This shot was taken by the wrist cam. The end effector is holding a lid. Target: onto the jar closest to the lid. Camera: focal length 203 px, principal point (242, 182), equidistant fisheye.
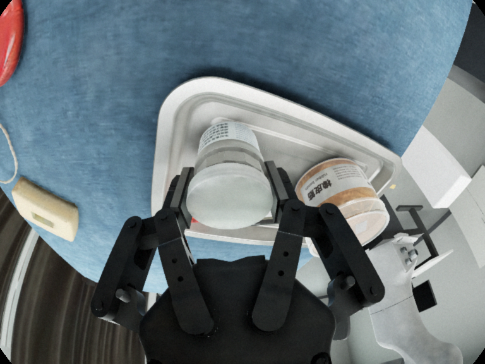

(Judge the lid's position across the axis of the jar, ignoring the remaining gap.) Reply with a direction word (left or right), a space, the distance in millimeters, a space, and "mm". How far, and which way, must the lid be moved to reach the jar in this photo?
right 1.0 mm
